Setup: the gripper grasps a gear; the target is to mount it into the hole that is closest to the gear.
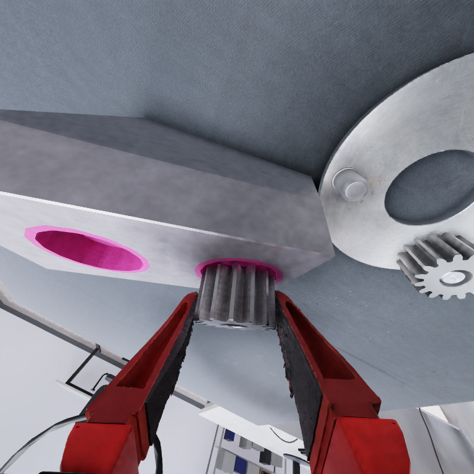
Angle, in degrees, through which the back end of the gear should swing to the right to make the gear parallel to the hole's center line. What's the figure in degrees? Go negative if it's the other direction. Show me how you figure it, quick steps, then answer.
Leading end at (238, 277)
20 mm back along its center line: (235, 314)
If it were straight, that would be at (236, 314)
The difference has a component of 0.8 px to the left
At about 1.87 px/mm, that's 0.8 / 1.87 = 0.4 mm
Its back end leans asin(0.4 / 20) = 1° that way, so its leading end points to the right
=> 1

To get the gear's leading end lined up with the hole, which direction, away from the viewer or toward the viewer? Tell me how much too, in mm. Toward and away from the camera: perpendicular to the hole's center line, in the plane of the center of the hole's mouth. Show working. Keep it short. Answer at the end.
Leading end at (238, 277), hole at (238, 276)
Gap along the axis ≈ 1.0 mm
Pushed straight in, it lands at (238, 276)
Its miss has a component of 0.1 px toward the viewer
Scale that way ≈ 0.55 px/mm
Offset = 0.1 / 0.55 = 0.2 mm
=> Away, 0.2 mm

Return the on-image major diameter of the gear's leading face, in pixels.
72 px

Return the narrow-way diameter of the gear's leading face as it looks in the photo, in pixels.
25 px

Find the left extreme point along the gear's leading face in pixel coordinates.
(203, 274)

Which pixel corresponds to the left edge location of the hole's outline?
(200, 273)

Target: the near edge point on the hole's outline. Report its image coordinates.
(239, 260)
